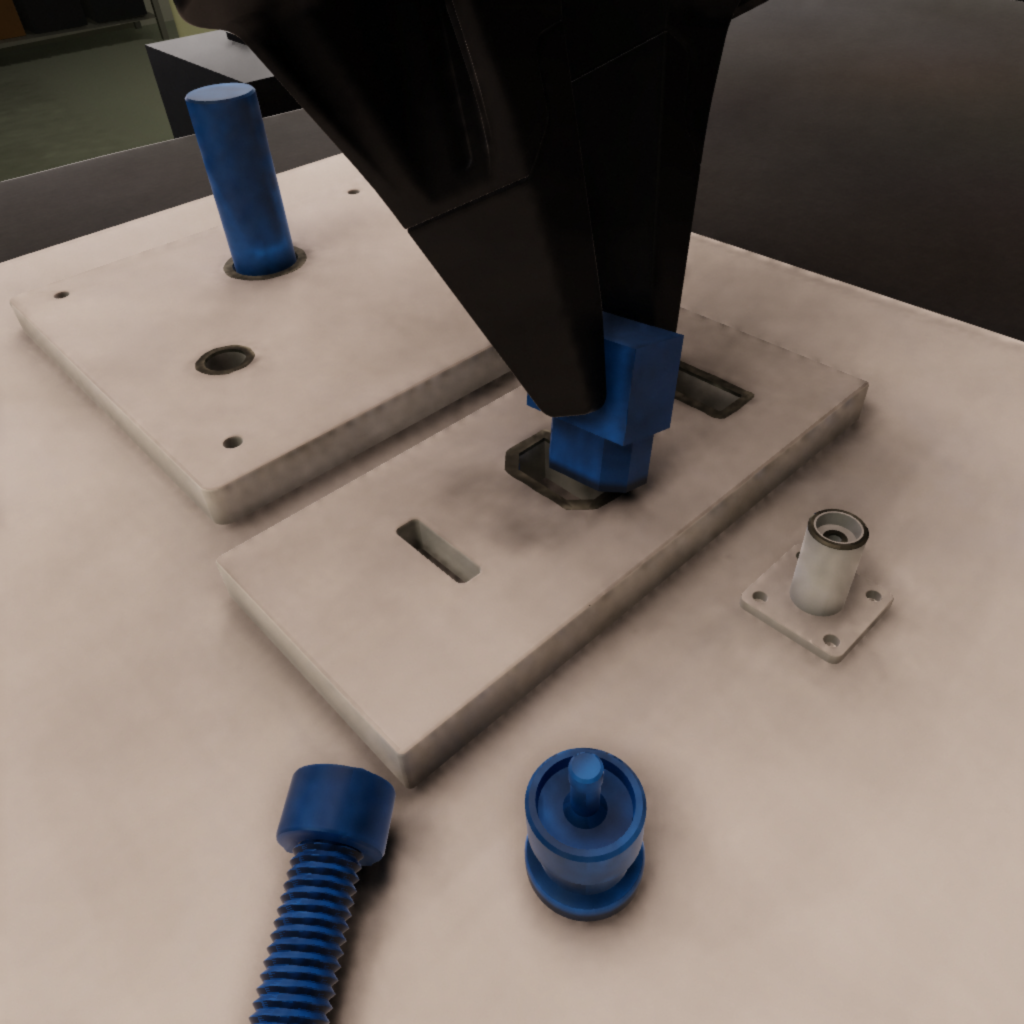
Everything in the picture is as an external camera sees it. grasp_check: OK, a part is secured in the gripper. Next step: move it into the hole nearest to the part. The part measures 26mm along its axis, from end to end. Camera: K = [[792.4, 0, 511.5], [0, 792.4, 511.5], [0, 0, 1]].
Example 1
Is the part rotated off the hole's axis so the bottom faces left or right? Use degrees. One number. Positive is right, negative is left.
-5
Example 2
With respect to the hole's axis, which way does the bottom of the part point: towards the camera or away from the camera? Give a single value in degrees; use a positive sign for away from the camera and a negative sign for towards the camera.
-13
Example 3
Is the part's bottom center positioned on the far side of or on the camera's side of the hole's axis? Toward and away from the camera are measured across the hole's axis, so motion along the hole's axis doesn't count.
camera's side
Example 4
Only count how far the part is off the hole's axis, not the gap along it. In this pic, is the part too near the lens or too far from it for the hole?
Too near
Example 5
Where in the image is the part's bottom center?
(590, 471)
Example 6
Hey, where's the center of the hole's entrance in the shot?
(561, 471)
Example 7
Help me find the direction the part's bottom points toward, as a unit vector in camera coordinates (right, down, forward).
[-0.05, 0.87, 0.49]
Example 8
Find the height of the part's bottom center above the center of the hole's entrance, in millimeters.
2.3
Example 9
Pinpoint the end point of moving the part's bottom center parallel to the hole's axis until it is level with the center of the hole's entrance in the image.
(590, 482)
